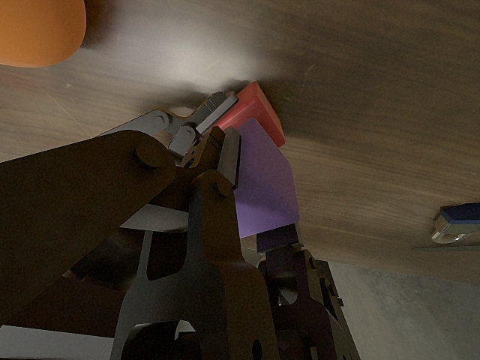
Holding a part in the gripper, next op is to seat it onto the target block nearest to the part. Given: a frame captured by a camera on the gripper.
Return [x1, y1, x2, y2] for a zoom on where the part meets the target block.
[160, 50, 380, 270]
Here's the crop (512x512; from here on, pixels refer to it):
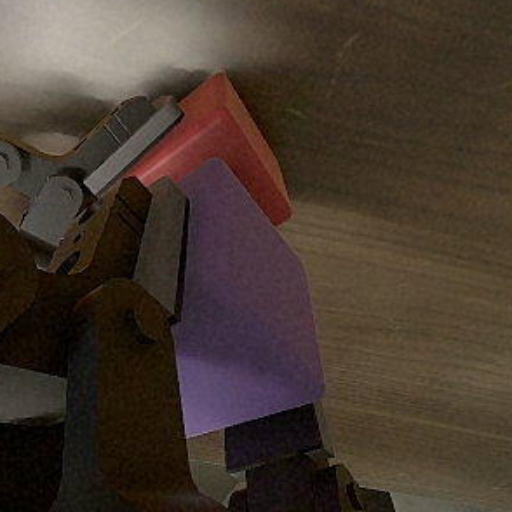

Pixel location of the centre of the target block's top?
(205, 205)

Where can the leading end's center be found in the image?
(201, 252)

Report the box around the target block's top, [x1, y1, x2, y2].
[113, 107, 295, 276]

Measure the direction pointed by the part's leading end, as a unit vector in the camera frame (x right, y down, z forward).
[0.09, -0.71, 0.69]

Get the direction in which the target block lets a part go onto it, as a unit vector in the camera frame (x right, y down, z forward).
[0.05, -0.67, 0.74]

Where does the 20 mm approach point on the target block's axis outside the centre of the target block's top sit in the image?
(204, 241)

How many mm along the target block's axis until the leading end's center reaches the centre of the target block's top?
21.5 mm

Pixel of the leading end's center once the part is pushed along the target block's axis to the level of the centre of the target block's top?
(203, 212)

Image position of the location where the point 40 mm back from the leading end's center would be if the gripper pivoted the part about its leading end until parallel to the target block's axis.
(198, 370)

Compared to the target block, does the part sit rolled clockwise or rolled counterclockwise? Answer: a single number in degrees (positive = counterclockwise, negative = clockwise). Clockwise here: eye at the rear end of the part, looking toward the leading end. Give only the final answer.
1.9

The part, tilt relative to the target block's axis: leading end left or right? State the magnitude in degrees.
right, 2.8°

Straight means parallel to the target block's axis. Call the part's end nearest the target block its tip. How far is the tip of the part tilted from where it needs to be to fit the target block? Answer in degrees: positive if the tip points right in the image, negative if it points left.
+2.8°

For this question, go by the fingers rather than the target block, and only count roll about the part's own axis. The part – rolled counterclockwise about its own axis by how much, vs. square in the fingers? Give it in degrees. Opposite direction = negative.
0.6

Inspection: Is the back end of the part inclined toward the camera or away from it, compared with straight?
The back end is inclined 3.5° away from the camera.

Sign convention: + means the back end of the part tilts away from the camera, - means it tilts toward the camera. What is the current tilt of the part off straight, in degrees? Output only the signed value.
+3.5

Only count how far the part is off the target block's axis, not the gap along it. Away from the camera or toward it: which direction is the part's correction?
Toward the camera.

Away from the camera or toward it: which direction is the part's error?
Away from the camera.
